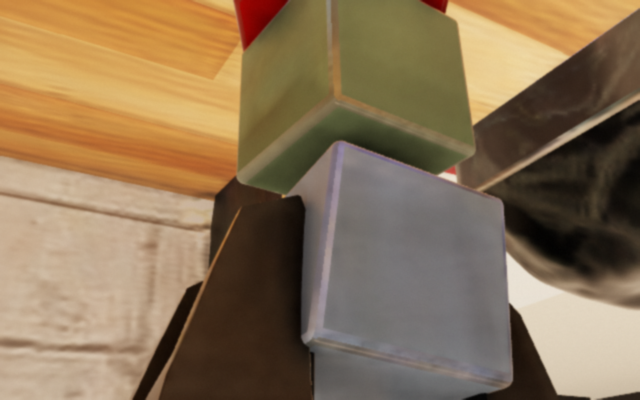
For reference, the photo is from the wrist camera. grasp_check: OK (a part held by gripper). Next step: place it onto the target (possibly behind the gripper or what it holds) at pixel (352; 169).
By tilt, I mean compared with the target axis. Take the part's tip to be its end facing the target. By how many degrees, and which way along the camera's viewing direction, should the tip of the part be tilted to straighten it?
7° toward the camera
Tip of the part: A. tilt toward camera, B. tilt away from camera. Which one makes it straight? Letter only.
A
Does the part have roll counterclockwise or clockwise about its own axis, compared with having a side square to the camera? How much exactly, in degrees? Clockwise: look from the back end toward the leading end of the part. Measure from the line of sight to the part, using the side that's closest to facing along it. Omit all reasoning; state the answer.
clockwise, 31 degrees
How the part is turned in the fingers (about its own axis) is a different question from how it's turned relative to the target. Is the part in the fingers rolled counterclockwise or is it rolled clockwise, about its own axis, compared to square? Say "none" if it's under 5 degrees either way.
none
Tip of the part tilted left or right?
Right
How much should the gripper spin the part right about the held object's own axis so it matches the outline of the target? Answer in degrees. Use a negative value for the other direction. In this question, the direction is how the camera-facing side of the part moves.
9
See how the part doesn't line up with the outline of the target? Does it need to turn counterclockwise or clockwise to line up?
clockwise
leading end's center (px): [373, 211]
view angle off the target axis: 61 degrees
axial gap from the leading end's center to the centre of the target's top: 0.79 cm
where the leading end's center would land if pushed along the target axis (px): [370, 168]
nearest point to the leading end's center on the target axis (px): [355, 212]
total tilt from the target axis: 8 degrees
